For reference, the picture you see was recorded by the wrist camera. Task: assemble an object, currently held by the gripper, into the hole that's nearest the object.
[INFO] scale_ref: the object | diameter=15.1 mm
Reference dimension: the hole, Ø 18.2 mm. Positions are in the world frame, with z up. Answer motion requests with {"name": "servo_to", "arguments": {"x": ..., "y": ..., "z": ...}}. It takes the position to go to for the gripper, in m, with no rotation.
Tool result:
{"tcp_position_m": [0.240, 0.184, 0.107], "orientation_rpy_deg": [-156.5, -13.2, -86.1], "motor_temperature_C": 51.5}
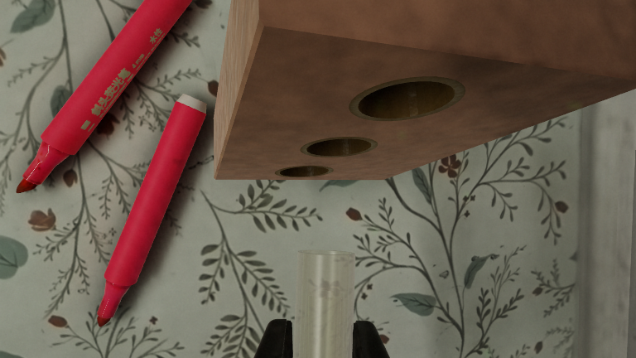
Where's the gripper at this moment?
[0.240, 0.184, 0.107]
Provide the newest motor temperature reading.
51.5 C
